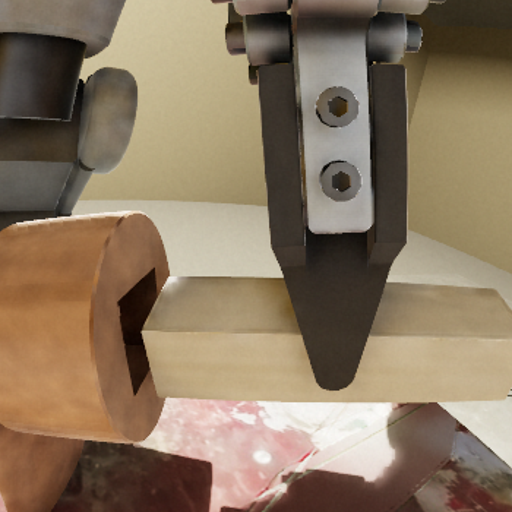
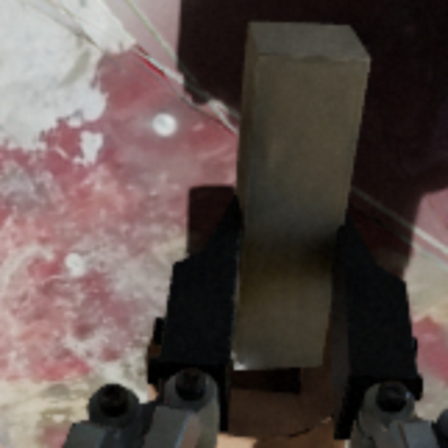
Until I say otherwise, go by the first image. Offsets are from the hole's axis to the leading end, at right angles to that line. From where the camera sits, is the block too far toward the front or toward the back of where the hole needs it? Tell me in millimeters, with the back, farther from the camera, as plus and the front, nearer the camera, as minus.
-4.9 mm
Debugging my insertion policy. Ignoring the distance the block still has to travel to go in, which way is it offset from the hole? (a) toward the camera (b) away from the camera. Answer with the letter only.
a
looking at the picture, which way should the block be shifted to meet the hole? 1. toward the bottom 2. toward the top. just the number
2
